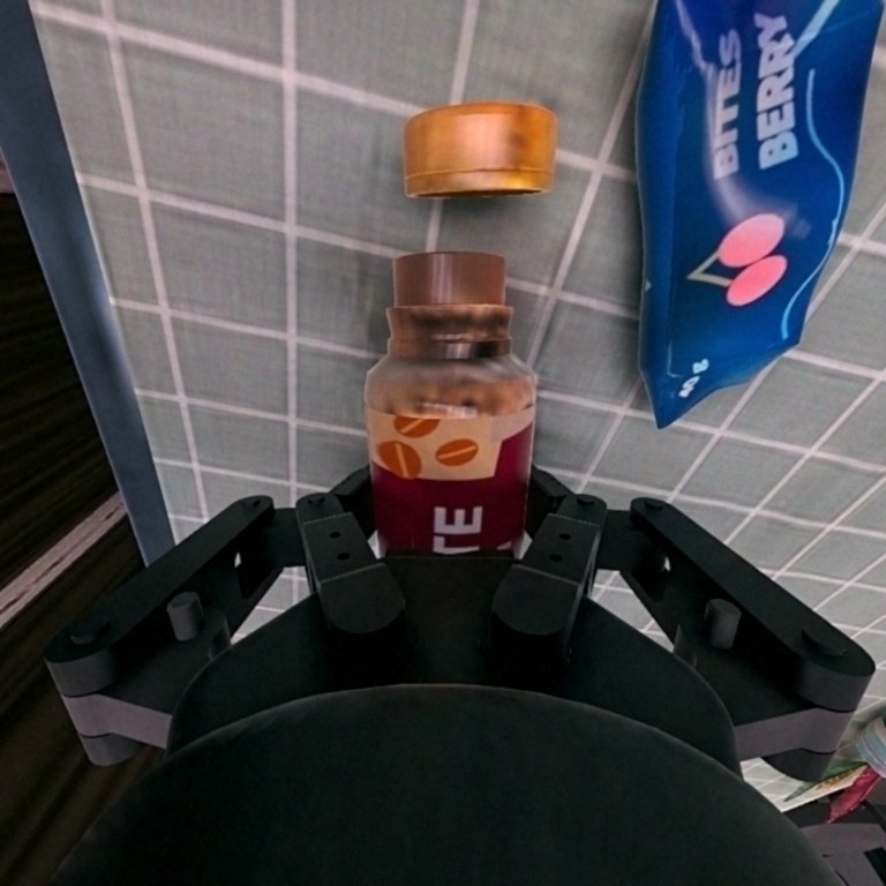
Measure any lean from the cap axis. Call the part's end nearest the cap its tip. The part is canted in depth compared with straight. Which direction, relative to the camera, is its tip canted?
Away from the camera
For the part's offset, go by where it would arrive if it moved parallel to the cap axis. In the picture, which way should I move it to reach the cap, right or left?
right
